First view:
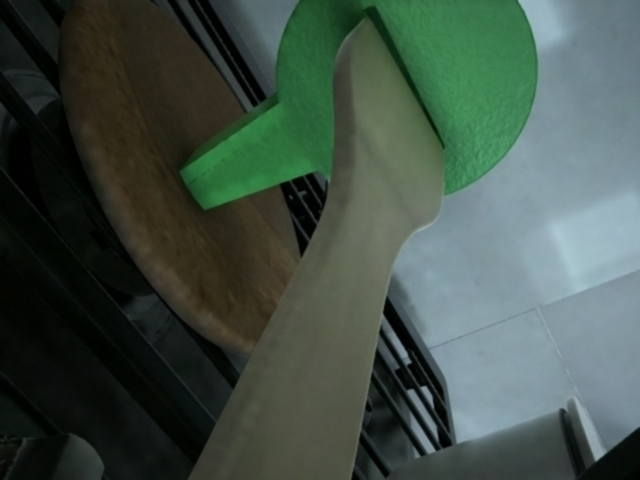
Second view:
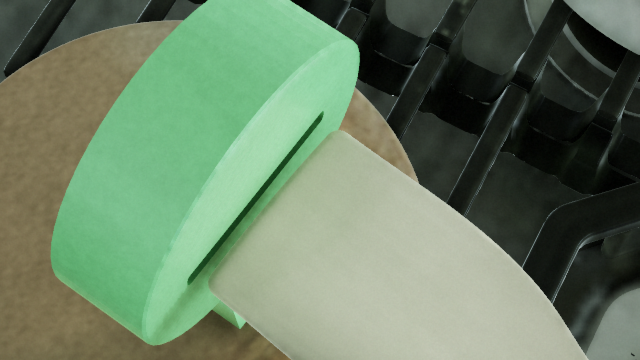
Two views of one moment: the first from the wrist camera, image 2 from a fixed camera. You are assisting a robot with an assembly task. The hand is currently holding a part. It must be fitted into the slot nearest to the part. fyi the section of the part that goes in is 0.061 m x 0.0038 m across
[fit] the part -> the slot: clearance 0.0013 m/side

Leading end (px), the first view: (405, 85)
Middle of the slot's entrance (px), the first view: (404, 82)
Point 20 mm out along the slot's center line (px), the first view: (405, 95)
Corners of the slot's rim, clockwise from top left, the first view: (358, 11), (374, 3), (446, 149), (432, 156)
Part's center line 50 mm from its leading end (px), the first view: (392, 125)
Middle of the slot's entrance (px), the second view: (257, 196)
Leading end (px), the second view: (268, 202)
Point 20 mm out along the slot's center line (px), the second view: (316, 235)
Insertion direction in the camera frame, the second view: [-0.81, -0.54, 0.20]
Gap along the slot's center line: 0.0035 m
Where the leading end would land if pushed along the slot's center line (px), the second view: (258, 195)
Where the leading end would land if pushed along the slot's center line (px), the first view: (404, 83)
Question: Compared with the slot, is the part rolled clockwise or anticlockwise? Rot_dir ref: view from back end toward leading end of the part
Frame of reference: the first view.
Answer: Anticlockwise
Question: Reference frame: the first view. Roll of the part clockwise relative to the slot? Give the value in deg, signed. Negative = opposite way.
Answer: -2.9
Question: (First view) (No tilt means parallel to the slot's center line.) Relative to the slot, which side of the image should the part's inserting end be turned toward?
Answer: Left
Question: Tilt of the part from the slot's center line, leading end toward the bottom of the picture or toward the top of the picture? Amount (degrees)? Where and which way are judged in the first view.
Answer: Up, 1.2°
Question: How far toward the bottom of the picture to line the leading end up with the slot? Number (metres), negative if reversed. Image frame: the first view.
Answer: -0.0002
